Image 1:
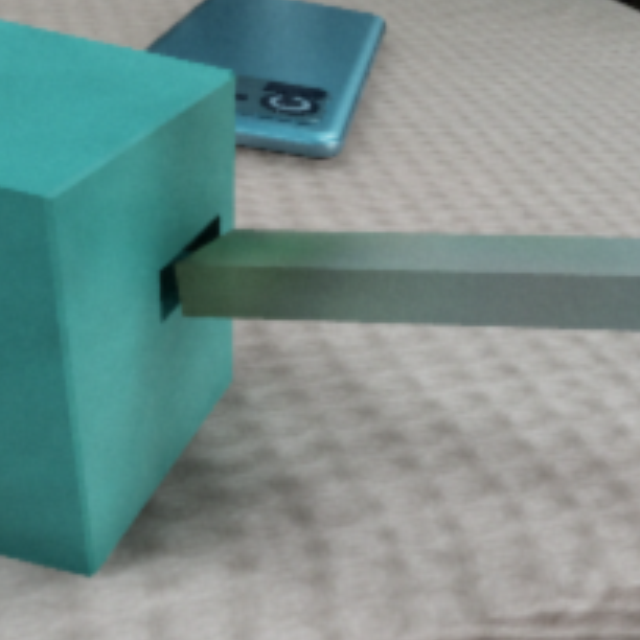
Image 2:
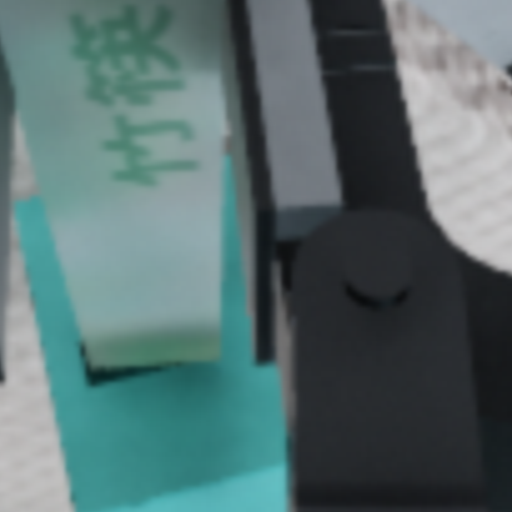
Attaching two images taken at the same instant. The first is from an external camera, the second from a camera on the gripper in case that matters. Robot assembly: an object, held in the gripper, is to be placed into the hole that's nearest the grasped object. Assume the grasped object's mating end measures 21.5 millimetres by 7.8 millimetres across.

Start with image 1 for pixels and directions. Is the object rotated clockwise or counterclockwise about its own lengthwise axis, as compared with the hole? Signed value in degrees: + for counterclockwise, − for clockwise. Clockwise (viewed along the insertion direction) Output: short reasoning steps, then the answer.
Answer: Across its leading end, its midline runs from (204, 245) to (211, 294)
Matched to the hole, that would run from (202, 246) to (213, 292)
So it's rolled about 10° clockwise
=> -10
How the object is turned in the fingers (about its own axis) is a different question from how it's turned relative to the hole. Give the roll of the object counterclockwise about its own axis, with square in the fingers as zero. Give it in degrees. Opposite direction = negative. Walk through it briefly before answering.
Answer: Across its leading end, its midline runs from (204, 245) to (211, 294)
Square in the fingers, that would run from (204, 245) to (211, 294)
So it's rolled about 0°
=> 0
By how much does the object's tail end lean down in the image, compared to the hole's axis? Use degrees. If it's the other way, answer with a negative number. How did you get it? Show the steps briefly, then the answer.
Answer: Leading end at (208, 270)
50 mm back along its center line: (534, 278)
If it were straight, that would be at (526, 342)
The difference has a component of 63.7 px up in the image
At about 6.73 px/mm, that's 63.7 / 6.73 = 9.5 mm
Its tail end leans asin(9.5 / 50) = 11° that way, so its leading end points down in the image
=> -11
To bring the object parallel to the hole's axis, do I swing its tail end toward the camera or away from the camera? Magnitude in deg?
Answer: 4 degrees away
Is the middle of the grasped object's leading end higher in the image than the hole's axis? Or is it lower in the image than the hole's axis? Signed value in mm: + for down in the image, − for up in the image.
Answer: 0.2
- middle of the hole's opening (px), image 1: (192, 265)
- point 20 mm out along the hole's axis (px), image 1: (317, 293)
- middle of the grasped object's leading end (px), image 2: (154, 341)
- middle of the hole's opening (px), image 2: (148, 348)
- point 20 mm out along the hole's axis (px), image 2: (143, 294)
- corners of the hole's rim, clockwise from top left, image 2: (78, 340), (205, 309), (218, 355), (88, 388)
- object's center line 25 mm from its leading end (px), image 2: (149, 303)
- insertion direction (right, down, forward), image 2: [0.00, 0.63, 0.78]
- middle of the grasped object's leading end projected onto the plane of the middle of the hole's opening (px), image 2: (154, 349)
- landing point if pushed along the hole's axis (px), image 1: (189, 265)
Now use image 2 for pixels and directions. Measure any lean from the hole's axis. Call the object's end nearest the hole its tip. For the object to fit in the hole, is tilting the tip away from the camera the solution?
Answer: No
